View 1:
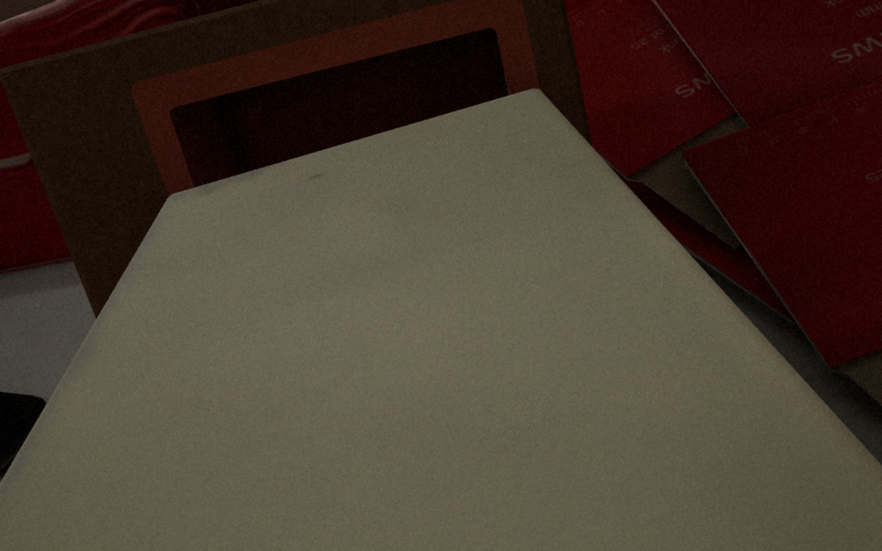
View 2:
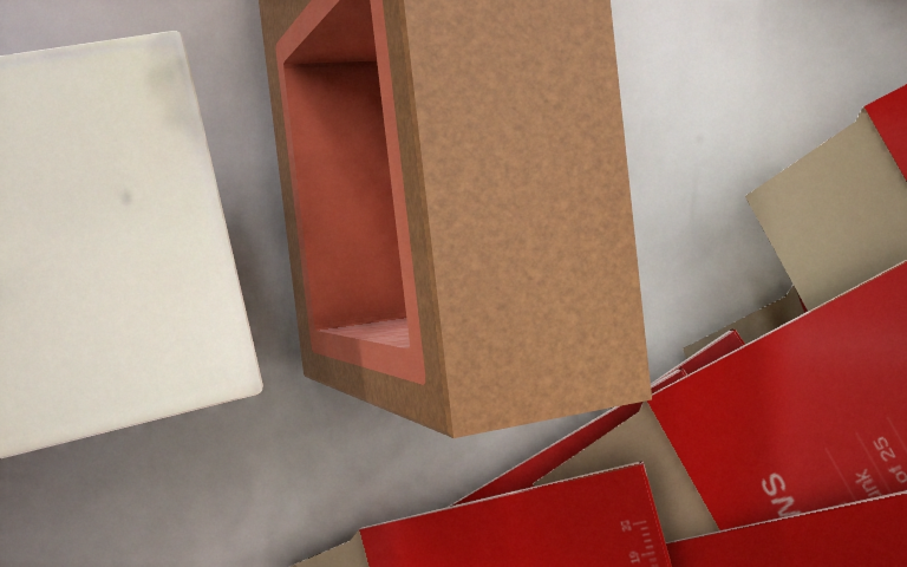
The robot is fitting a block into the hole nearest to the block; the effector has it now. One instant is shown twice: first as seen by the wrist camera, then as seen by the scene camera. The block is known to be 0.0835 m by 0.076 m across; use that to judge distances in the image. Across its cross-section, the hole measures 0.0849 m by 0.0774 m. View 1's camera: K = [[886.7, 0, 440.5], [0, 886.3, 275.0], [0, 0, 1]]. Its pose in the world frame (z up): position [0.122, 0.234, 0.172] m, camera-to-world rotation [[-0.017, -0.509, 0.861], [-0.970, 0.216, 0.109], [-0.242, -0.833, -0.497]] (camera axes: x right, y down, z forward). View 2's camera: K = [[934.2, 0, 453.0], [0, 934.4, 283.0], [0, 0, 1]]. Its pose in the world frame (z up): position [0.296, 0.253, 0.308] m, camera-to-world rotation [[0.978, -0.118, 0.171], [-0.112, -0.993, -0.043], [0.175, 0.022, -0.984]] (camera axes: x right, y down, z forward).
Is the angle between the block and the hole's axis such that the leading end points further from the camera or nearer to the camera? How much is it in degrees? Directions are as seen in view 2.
6° nearer
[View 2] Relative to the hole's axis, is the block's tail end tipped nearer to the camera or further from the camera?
Further
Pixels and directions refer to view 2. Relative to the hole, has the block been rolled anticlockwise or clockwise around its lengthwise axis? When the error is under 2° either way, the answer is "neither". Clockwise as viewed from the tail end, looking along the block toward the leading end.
neither
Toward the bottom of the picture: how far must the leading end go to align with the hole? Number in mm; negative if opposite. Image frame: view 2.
-8
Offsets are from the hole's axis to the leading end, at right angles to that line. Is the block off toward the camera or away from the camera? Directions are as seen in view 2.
away from the camera
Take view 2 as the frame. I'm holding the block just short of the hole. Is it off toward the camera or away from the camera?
It's off away from the camera.
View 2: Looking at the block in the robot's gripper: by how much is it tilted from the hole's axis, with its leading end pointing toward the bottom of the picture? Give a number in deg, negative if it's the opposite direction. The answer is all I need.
-6
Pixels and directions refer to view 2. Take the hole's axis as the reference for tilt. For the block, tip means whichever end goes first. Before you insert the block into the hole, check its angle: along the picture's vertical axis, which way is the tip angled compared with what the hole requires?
Up
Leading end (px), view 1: (411, 321)
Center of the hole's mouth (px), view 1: (377, 243)
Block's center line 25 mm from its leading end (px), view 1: (418, 381)
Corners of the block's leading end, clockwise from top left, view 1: (166, 193), (539, 84), (617, 429), (304, 517)
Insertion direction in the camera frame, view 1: [0.03, -0.33, 0.94]
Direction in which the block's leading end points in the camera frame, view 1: [-0.09, -0.40, 0.91]
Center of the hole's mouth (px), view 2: (336, 182)
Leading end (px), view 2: (219, 226)
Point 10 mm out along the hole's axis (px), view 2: (296, 185)
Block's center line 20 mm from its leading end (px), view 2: (135, 243)
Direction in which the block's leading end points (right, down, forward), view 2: [0.94, -0.22, 0.26]
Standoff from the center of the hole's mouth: 28 mm
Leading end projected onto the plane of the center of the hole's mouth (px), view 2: (328, 215)
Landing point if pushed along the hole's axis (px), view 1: (418, 278)
